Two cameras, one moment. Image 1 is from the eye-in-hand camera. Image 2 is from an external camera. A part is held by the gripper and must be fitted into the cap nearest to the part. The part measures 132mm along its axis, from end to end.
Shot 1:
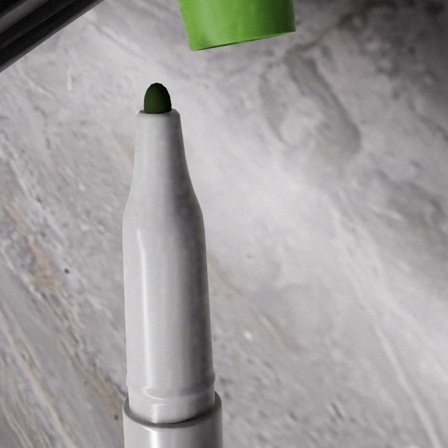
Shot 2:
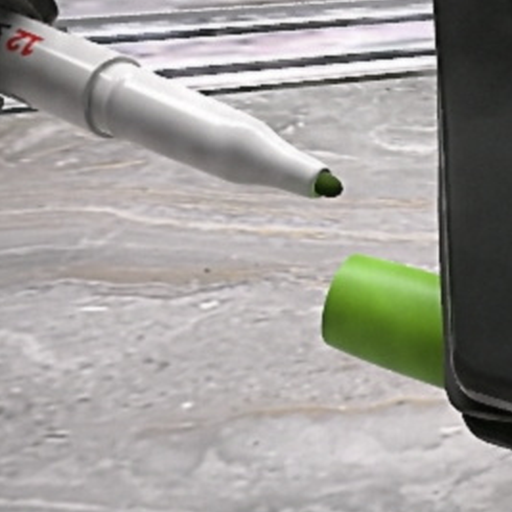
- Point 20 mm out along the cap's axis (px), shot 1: (276,233)
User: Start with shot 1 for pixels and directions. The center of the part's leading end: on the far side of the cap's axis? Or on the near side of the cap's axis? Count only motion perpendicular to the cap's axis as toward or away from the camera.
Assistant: Near side
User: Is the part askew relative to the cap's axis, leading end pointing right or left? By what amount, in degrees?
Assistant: 8 deg right
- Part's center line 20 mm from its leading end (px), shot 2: (198,132)
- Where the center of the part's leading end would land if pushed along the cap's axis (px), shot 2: (361,197)
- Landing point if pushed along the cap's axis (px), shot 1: (151,56)
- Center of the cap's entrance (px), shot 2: (343,299)
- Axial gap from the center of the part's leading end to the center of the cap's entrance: 2.4 mm
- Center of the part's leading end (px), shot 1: (156,82)
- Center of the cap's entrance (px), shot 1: (243,41)
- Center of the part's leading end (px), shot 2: (341,191)
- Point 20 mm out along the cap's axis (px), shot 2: (185,247)
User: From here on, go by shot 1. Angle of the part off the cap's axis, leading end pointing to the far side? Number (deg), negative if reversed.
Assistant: -7
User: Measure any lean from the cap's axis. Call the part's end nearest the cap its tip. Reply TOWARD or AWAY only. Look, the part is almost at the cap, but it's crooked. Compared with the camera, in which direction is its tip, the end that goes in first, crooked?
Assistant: TOWARD
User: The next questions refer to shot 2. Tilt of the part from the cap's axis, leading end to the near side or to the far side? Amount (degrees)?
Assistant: 9 deg to the near side
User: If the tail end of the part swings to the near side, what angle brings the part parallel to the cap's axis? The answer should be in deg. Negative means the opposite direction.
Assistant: 9
